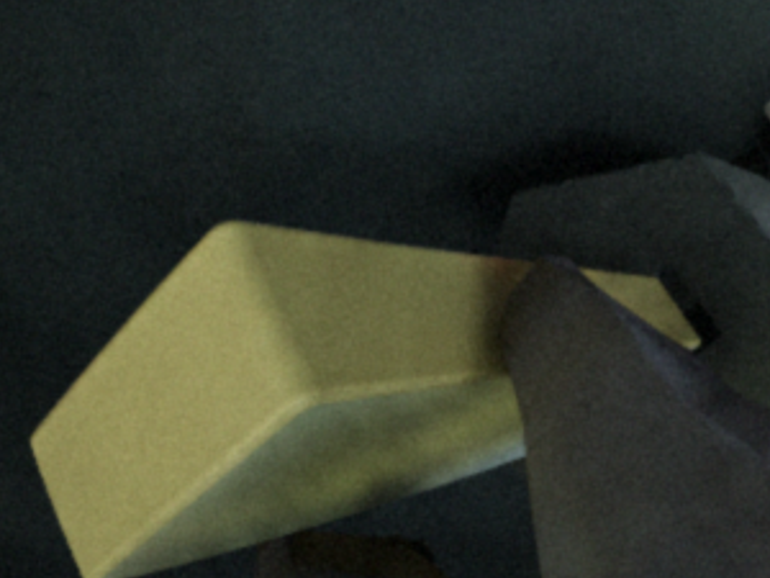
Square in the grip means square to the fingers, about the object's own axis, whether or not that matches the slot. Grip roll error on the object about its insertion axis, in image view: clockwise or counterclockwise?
clockwise
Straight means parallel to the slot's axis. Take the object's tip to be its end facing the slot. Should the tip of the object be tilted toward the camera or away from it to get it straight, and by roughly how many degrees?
Toward the camera, 5.9°
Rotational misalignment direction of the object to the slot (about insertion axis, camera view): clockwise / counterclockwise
clockwise
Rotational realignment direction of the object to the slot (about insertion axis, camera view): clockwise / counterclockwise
counterclockwise
